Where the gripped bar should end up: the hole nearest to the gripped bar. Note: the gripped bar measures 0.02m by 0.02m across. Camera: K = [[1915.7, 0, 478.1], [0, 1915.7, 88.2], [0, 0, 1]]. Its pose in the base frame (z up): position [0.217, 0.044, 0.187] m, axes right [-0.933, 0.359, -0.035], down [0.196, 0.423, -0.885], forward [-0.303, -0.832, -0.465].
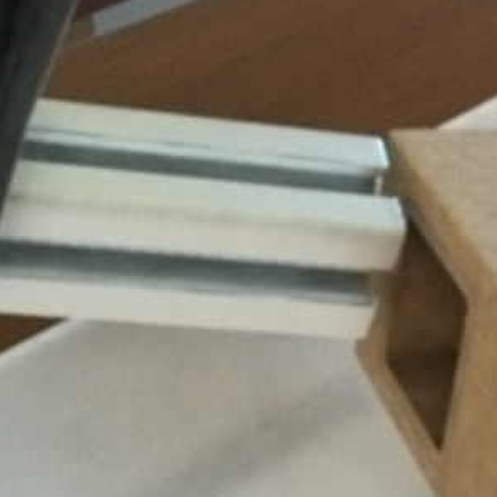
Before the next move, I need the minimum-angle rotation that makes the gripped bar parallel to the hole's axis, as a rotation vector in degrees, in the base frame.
[-1, 6, 4]
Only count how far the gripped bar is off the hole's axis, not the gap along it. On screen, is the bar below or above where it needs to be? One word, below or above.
above
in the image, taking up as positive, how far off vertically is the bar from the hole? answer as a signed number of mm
+13 mm
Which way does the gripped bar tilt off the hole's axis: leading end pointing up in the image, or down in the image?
Down
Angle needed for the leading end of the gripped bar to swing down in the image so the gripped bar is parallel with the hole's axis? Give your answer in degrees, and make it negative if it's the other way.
-7
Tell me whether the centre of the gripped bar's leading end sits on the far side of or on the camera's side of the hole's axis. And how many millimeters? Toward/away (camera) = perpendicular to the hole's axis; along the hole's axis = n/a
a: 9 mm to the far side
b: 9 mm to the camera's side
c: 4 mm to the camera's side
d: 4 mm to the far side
a
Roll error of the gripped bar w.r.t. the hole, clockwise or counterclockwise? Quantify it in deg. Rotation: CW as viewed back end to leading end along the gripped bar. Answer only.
13° clockwise
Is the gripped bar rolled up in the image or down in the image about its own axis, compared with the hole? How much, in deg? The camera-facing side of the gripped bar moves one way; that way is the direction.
13° down
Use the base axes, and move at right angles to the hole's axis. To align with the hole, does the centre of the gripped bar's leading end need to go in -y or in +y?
+y
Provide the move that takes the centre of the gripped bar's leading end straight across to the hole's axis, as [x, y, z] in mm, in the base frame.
[1.4, 14.2, -6.3]
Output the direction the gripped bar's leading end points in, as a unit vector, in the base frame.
[-0.95, 0.08, -0.31]
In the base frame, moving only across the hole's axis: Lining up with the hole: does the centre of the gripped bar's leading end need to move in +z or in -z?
-z
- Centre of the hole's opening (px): (424, 332)
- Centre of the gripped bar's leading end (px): (370, 237)
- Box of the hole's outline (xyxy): [383, 212, 469, 457]
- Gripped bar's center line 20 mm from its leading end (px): (227, 224)
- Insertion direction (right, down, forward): [0.92, -0.01, 0.39]
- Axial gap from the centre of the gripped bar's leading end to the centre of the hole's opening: 4 mm
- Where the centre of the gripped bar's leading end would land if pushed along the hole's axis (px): (396, 236)
